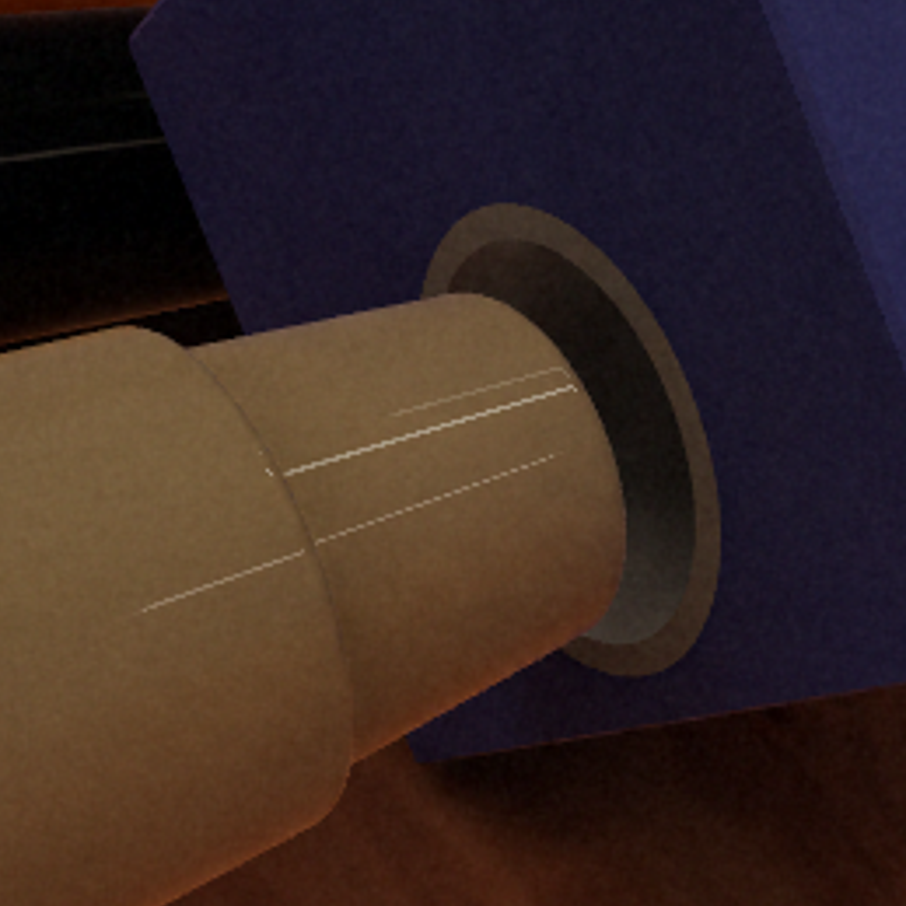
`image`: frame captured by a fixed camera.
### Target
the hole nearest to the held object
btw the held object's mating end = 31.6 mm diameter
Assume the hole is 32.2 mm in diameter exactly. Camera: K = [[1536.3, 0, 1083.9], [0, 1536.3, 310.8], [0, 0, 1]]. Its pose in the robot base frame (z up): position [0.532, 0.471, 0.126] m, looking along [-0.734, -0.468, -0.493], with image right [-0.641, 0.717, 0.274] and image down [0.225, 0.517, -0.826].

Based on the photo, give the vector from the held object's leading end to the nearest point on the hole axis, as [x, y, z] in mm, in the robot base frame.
[0.3, -5.4, -5.2]
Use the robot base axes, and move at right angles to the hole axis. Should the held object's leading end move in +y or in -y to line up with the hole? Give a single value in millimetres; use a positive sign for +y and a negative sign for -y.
-5
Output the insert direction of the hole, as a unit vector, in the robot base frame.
[-1.00, -0.05, 0.00]
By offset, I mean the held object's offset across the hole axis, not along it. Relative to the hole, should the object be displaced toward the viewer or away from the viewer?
Away from the viewer
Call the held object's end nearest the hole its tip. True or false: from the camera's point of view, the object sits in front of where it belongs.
True
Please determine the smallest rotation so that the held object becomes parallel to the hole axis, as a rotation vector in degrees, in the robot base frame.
[0, 0, 0]
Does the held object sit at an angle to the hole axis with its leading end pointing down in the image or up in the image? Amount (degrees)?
0°
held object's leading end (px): (520, 463)
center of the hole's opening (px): (556, 446)
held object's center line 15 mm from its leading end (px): (307, 543)
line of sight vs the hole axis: 60°
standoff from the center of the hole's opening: 7 mm
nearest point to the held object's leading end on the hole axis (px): (469, 478)
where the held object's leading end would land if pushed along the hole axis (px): (608, 431)
